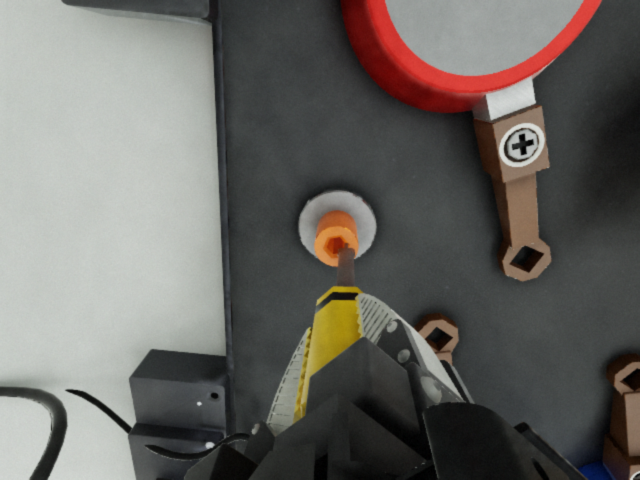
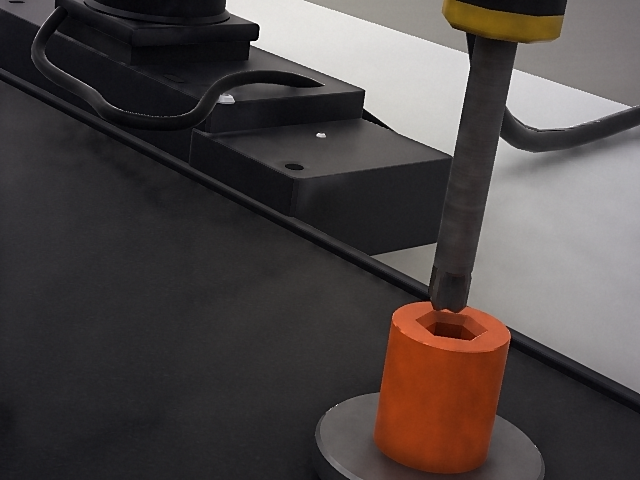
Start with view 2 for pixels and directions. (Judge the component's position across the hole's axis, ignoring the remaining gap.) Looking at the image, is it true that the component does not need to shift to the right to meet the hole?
No

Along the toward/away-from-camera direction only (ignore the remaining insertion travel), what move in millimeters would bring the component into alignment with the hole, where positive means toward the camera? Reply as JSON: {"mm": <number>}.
{"mm": -6.0}

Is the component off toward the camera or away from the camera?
toward the camera

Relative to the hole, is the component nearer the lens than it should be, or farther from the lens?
Nearer
